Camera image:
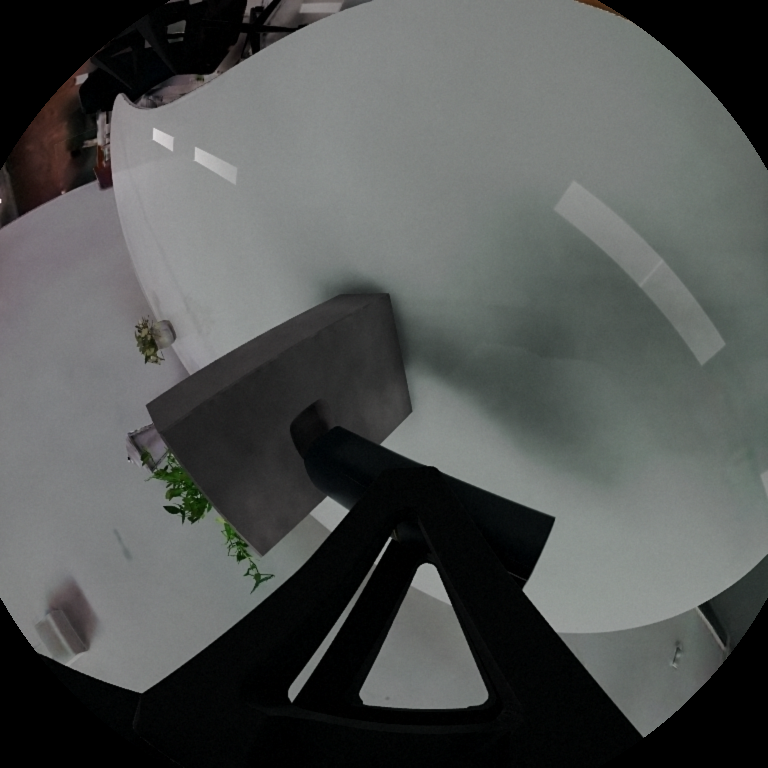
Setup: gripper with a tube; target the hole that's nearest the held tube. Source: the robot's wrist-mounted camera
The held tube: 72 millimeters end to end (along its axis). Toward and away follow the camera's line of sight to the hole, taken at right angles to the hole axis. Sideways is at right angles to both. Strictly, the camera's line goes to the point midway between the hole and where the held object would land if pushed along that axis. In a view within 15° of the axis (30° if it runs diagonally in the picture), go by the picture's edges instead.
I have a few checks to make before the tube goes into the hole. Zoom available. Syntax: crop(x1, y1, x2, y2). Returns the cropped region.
crop(200, 290, 540, 630)
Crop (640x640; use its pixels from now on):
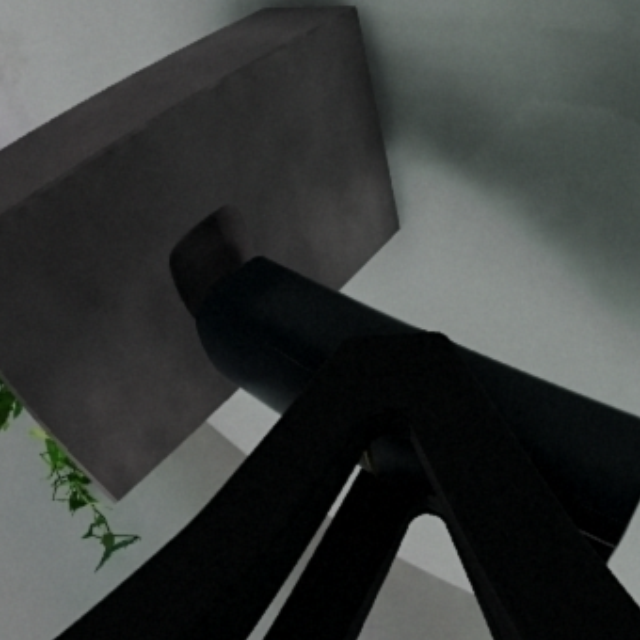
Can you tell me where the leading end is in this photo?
(242, 320)
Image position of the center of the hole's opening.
(216, 267)
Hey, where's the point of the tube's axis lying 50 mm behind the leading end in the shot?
(485, 451)
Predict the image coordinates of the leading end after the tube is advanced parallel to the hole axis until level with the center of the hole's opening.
(199, 296)
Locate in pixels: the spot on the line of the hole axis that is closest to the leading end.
(260, 288)
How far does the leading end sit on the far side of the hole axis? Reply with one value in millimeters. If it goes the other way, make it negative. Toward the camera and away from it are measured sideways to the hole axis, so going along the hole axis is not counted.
-0.6
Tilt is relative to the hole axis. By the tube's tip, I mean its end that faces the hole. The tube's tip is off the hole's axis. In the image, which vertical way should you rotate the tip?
Down
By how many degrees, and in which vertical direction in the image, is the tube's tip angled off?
2.3° up
